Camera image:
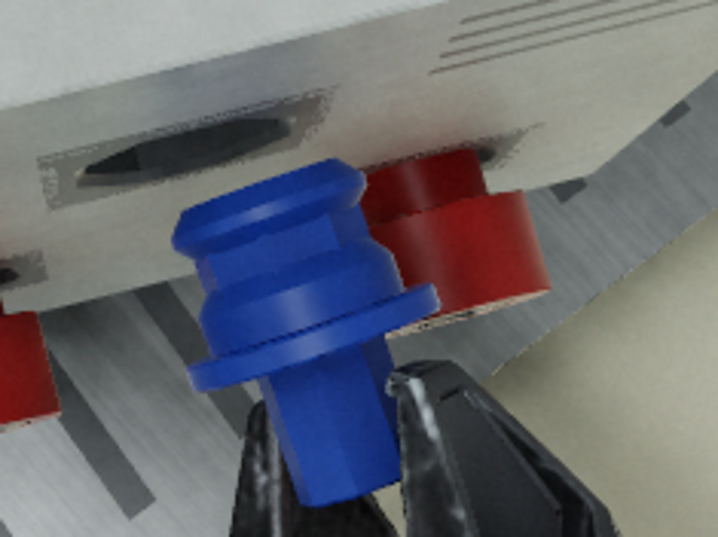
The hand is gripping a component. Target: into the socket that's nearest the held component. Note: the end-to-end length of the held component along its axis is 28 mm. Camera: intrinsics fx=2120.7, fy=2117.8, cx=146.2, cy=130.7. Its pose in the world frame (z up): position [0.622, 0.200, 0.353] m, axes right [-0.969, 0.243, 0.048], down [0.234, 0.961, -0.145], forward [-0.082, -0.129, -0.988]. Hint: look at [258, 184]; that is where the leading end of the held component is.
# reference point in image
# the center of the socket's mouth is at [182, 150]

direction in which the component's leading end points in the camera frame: [-0.33, -0.94, 0.07]
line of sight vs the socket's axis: 80 degrees
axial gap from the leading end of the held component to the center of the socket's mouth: 6.1 mm
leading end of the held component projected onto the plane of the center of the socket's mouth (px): [241, 119]

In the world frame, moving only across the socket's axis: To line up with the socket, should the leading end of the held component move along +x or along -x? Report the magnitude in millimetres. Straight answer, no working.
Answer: 5.0 mm +x

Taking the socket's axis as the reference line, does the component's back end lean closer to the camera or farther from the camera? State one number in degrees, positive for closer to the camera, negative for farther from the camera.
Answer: -7

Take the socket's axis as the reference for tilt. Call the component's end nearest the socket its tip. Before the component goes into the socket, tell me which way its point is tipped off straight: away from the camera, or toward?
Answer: Toward

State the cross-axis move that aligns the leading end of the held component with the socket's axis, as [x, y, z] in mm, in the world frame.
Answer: [5.0, 0.5, -8.3]

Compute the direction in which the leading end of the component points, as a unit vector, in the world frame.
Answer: [0.09, -0.99, 0.05]

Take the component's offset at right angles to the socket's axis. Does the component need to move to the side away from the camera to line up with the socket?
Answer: Yes

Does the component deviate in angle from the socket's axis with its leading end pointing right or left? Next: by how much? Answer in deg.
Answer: 5 degrees left

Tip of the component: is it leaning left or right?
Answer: Left.

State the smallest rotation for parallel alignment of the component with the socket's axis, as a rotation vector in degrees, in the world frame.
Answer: [6, 0, -5]
